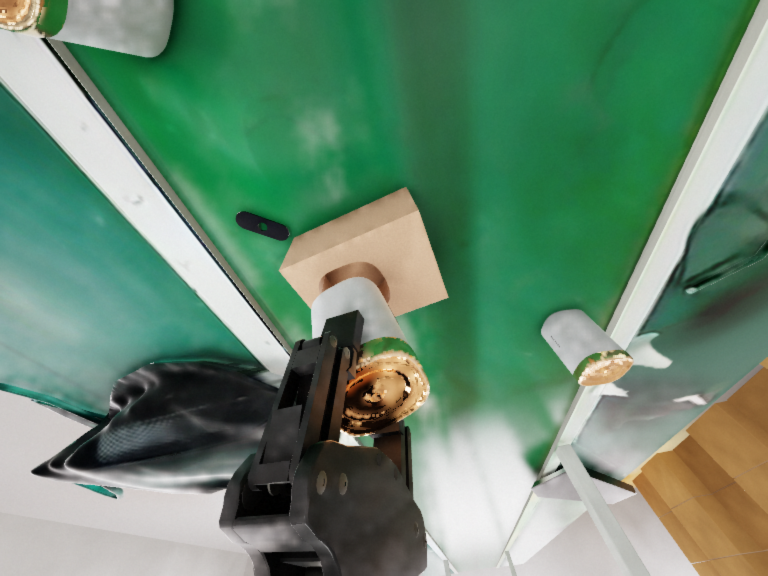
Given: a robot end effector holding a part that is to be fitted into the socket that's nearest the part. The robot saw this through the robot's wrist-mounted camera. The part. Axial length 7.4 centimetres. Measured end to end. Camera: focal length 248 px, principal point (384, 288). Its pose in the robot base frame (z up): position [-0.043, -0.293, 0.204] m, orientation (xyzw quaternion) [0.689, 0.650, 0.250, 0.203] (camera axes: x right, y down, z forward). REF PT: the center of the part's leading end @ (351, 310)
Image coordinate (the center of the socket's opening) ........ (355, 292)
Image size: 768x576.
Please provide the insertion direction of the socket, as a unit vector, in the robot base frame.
[0.00, 0.00, -1.00]
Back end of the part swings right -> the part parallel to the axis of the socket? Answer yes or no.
no
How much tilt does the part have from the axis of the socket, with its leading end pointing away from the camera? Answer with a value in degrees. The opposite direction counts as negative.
+9
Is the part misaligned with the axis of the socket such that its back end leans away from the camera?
no
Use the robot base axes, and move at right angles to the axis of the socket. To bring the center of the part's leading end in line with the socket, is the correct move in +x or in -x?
+x
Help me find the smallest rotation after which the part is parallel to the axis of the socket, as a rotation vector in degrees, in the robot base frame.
[12, 7, 0]
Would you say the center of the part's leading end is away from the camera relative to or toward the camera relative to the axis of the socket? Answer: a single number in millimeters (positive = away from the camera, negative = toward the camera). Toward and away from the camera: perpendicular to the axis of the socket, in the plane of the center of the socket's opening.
-2.9
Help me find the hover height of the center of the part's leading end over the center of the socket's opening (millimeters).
24.3 mm
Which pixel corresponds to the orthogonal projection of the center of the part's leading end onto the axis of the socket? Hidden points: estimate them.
(355, 313)
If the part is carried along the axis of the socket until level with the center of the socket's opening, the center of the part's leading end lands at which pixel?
(351, 289)
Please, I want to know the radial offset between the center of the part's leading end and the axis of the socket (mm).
4.2 mm
